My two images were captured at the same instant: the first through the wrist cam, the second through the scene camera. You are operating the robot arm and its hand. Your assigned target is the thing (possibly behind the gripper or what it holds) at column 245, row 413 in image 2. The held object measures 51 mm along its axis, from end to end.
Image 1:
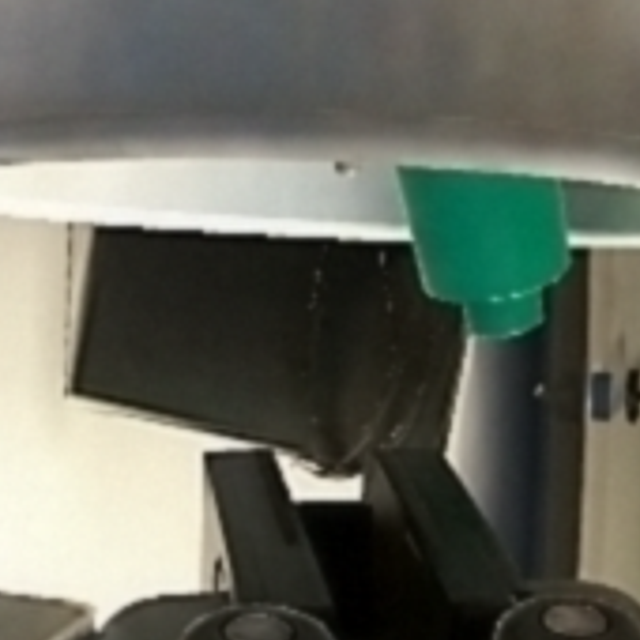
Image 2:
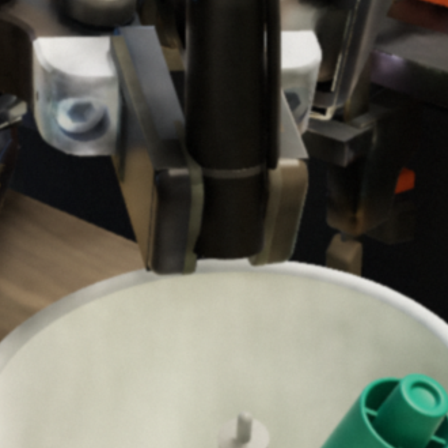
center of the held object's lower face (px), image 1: [317, 502]
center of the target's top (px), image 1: [347, 176]
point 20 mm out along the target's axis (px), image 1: [342, 377]
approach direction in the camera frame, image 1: [0.03, -1.00, -0.04]
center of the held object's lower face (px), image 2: [225, 243]
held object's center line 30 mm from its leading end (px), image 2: [226, 51]
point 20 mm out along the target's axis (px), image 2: [243, 313]
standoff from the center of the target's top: 32.5 mm
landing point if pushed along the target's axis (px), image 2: [229, 411]
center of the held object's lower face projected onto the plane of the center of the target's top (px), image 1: [326, 174]

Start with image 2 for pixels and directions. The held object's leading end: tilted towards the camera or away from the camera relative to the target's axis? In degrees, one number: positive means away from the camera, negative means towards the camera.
-5

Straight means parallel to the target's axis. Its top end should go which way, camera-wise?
Toward the camera.

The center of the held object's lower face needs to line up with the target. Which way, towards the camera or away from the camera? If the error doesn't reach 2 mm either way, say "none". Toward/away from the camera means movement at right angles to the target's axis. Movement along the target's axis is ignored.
none

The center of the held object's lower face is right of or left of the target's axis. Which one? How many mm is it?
left, 2.6 mm

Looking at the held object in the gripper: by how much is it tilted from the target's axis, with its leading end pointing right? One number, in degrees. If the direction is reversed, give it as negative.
-1

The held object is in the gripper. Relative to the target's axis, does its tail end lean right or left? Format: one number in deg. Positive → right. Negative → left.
1

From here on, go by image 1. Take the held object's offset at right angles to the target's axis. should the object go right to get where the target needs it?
yes

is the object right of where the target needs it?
no
